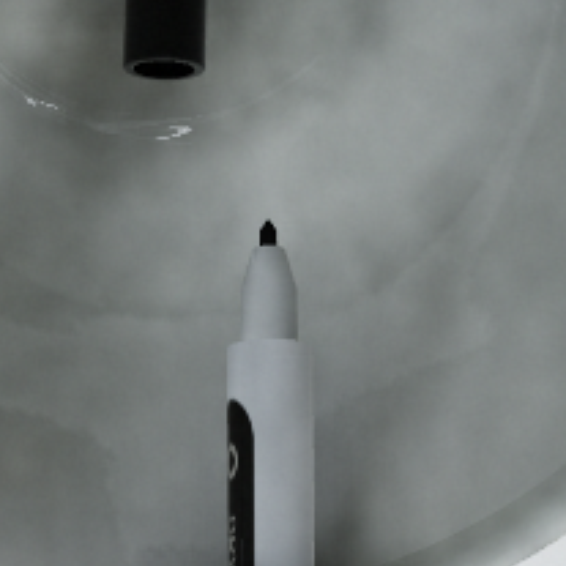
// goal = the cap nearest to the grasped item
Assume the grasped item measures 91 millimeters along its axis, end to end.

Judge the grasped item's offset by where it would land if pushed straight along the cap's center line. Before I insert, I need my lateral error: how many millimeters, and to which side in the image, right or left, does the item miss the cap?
12.9 mm, right
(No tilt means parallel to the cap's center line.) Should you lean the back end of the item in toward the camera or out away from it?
away
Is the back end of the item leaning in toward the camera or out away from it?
toward
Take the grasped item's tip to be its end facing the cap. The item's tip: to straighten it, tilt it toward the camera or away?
Toward, by 6.7°.
